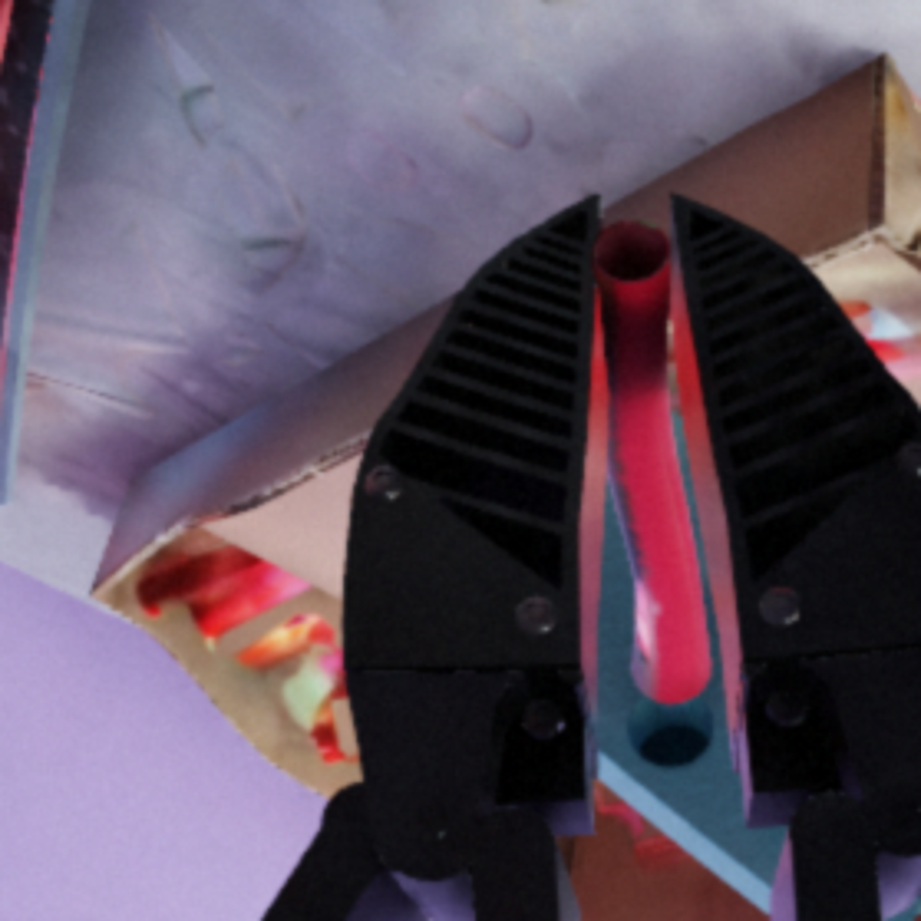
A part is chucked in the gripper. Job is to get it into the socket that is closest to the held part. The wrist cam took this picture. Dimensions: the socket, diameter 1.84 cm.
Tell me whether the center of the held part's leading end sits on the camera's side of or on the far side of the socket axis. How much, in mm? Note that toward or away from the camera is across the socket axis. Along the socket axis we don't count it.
Far side, 9.4 mm

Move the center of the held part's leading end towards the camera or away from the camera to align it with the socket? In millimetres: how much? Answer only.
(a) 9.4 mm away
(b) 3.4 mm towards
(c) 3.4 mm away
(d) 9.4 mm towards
d

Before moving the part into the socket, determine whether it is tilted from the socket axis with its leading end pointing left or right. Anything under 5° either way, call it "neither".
neither

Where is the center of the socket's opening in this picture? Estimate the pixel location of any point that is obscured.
(670, 726)

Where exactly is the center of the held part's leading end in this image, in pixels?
(671, 667)

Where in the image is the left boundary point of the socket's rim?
(627, 732)

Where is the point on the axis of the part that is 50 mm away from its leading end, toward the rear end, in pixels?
(659, 565)

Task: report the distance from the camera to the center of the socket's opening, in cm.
26.6 cm

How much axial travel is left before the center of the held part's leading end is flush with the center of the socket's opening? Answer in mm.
10.7 mm

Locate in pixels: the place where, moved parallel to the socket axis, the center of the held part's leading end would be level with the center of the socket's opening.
(673, 685)

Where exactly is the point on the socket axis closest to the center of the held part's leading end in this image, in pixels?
(668, 710)
